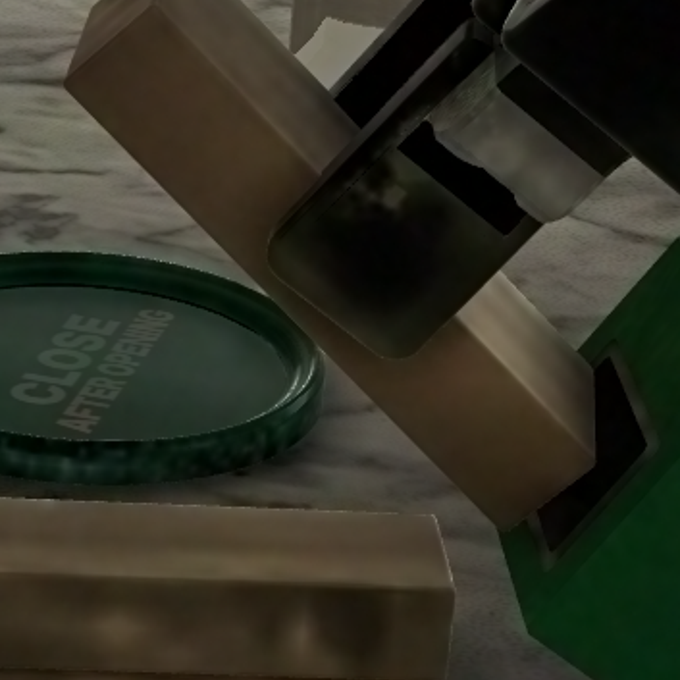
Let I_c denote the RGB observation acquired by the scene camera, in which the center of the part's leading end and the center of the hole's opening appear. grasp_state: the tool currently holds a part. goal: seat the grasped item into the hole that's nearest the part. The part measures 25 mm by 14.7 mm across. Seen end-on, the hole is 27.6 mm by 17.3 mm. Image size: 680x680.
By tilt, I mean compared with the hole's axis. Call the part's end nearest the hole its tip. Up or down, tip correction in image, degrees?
Up 9°
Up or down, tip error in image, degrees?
Down 9°
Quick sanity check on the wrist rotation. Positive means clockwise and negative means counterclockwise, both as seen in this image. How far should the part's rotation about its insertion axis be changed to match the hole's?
-8°
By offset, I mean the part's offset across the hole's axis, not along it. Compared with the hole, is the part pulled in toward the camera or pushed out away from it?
Pushed out
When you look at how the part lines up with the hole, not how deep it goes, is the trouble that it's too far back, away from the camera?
Yes
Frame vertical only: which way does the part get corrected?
Toward the top
